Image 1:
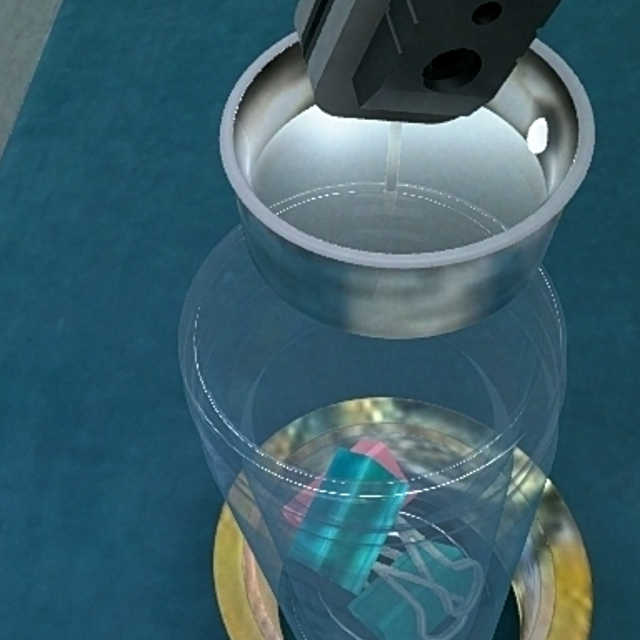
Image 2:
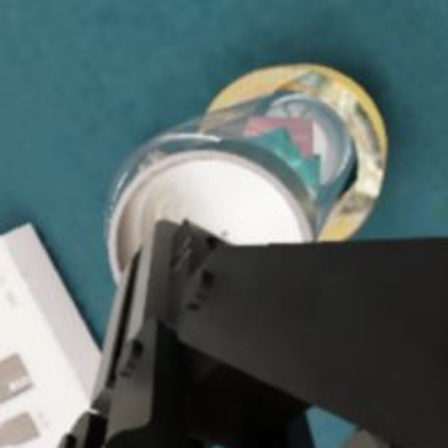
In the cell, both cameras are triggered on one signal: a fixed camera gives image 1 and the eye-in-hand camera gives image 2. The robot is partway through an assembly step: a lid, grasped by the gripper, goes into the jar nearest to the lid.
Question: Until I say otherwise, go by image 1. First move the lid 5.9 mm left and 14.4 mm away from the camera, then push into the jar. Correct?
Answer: No. That move goes the wrong way. Tilt the lid's back end 4° left, pivoting on its leading end. Shift the lid 5.9 mm left and 14.4 mm towards the camera. Then slide it straight in.

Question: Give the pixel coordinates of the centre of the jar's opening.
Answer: [358, 321]

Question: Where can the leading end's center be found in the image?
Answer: [389, 213]

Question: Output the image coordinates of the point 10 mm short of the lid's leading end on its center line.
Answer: [392, 173]

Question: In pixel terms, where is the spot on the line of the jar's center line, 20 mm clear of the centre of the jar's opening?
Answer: [351, 253]

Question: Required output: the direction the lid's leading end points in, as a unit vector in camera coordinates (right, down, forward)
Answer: [0.22, 0.56, 0.80]

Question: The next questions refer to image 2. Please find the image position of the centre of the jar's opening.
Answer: [195, 232]

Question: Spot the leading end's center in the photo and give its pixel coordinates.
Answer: [231, 225]

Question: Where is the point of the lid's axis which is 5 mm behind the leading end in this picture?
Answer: [226, 231]

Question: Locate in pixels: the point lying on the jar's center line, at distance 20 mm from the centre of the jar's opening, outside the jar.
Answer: [168, 255]

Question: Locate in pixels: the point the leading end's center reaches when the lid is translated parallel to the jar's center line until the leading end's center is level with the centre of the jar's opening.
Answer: [241, 215]

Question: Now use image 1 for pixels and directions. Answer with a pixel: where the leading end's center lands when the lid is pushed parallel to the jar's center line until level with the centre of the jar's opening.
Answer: [390, 248]

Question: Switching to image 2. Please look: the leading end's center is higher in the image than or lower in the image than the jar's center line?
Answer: higher

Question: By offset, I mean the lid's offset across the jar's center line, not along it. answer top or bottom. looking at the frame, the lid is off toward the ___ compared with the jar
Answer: top
